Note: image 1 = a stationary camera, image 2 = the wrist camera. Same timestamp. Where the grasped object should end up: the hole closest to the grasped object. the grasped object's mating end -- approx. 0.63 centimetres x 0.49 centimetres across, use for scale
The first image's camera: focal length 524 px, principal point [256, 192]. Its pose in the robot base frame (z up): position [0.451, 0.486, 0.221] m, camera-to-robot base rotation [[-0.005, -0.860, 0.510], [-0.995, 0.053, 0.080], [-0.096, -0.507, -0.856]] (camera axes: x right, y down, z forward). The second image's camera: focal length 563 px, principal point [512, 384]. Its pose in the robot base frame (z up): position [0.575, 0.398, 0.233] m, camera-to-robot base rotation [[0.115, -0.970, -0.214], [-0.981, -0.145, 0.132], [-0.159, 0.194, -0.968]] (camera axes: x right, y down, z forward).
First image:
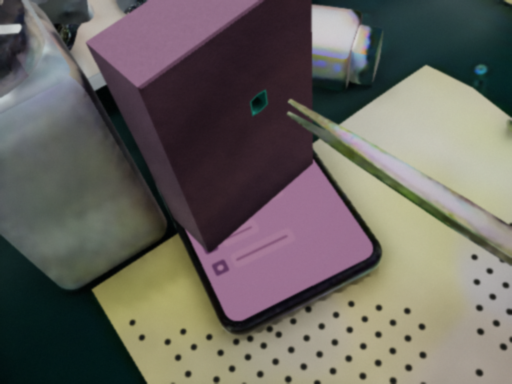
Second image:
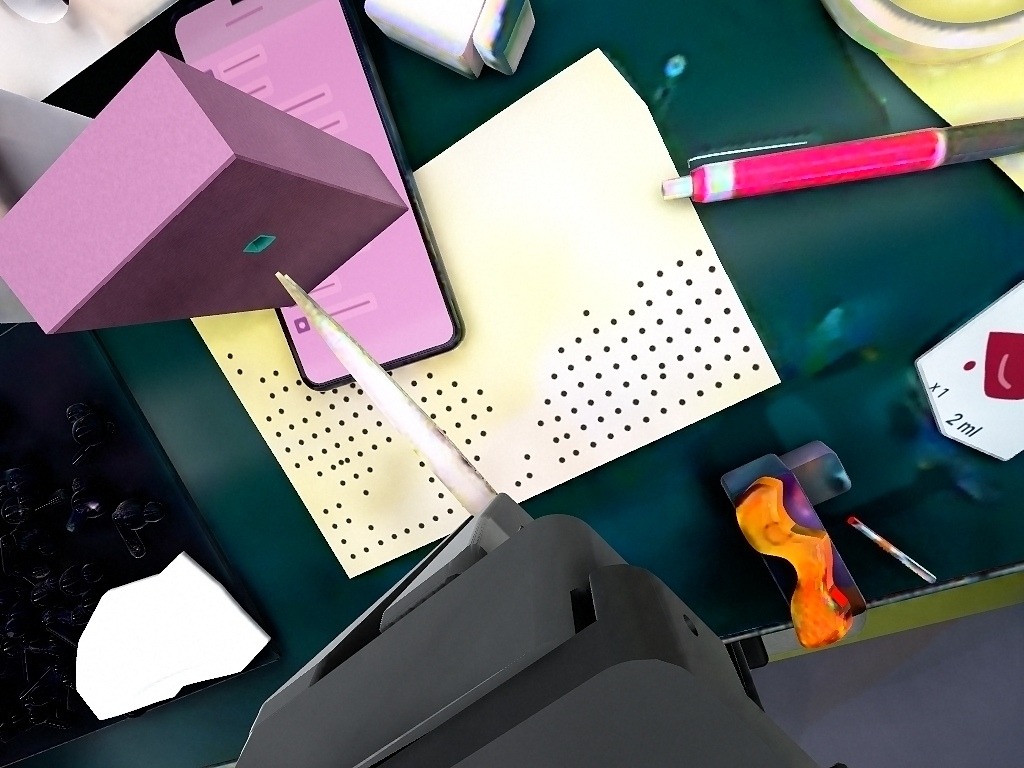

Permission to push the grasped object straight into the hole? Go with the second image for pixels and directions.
No. Tilt the grasped object's tail end 5 degrees left, pivoting on its leading end. Twist it 12 degrees counterclockwise, as seen from its tail end. Shift the grasped object 6.3 mm to the far side. Then push it straight in.
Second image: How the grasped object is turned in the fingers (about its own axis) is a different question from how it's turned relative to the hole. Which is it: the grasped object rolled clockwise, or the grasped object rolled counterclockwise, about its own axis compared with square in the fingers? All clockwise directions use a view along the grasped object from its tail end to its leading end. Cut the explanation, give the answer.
clockwise
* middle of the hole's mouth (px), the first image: [259, 102]
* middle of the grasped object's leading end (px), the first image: [288, 106]
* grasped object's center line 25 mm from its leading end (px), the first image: [349, 144]
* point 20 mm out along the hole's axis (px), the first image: [299, 134]
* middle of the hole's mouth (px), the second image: [259, 243]
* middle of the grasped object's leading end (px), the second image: [280, 274]
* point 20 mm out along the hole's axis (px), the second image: [301, 300]
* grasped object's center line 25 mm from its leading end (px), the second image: [340, 341]
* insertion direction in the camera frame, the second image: [-0.58, -0.81, -0.07]
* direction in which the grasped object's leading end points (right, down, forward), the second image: [-0.65, -0.76, -0.06]
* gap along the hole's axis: 12.4 mm
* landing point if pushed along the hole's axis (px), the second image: [253, 237]
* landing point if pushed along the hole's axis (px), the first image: [262, 87]
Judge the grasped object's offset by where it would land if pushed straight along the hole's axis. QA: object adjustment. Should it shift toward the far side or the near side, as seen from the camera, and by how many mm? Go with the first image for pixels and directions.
Far side, 3.9 mm
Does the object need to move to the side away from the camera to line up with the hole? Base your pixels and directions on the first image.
Yes
